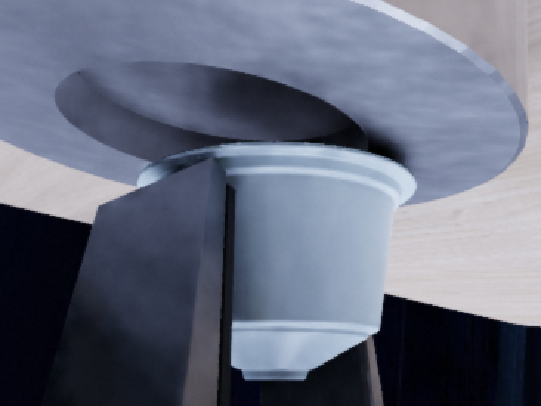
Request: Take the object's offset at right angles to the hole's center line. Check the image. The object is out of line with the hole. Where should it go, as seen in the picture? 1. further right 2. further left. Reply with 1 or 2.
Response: 2
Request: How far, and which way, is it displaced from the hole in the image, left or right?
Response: 13.9 mm right
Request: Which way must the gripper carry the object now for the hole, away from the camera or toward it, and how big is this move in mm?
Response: Toward the camera, 5.6 mm.
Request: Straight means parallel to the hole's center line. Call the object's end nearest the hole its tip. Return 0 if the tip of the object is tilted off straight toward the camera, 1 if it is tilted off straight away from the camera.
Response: 1
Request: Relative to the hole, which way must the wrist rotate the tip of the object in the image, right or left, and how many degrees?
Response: Right, 7 degrees
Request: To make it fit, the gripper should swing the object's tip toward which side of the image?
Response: Right
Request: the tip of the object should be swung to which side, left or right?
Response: right
